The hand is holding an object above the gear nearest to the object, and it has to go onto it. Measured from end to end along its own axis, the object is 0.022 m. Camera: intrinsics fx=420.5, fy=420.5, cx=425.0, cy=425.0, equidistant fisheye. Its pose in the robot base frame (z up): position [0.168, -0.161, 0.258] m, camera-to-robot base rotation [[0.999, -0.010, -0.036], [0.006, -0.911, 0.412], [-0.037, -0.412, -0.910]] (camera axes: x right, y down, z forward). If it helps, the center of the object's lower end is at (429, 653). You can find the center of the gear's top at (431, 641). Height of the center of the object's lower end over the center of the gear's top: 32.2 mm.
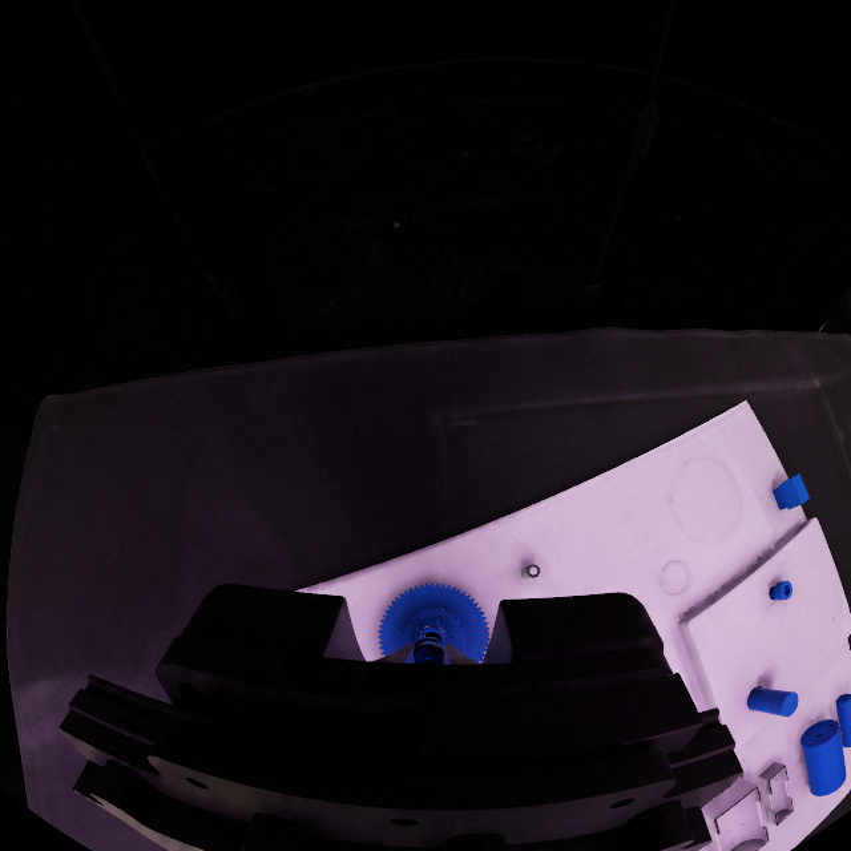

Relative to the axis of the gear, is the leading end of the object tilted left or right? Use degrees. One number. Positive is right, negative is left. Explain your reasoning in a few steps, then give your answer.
Leading end at (429, 653)
20 mm back along its center line: (428, 663)
If it were straight, that would be at (427, 659)
The difference has a component of 0.6 px right
At about 2.79 px/mm, that's 0.6 / 2.79 = 0.2 mm
Its tail end leans asin(0.2 / 20) = 1° that way, so its leading end points left
Answer: -1
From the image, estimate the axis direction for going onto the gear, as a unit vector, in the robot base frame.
[0.00, 0.00, -1.00]
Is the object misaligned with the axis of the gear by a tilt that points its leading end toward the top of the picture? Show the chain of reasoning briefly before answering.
Leading end at (429, 653)
20 mm back along its center line: (428, 663)
If it were straight, that would be at (427, 659)
The difference has a component of 3.8 px toward the bottom of the picture
At about 2.62 px/mm, that's 3.8 / 2.62 = 1.5 mm
Its tail end leans asin(1.5 / 20) = 4° that way, so its leading end points toward the top of the picture
Answer: Yes
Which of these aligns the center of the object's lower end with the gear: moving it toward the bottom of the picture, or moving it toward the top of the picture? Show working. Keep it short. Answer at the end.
Leading end at (429, 653), gear at (431, 641)
Gap along the axis ≈ 32.2 mm
Pushed straight on, it lands at (431, 645)
Its miss has a component of 4.1 px toward the bottom of the picture
Scale that way ≈ 1.99 px/mm
Offset = 4.1 / 1.99 = 2.1 mm
Answer: Up
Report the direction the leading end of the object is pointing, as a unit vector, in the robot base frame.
[-0.01, 0.07, -1.00]
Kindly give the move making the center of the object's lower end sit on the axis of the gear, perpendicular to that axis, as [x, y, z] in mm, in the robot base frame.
[0.2, 2.1, 0.0]
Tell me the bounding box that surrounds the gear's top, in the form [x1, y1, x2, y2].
[415, 626, 447, 657]
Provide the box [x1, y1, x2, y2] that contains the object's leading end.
[411, 636, 447, 670]
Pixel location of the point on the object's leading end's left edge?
(411, 653)
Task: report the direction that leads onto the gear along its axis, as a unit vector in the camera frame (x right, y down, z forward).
[0.04, 0.41, 0.91]
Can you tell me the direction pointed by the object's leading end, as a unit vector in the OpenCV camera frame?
[0.03, 0.34, 0.94]
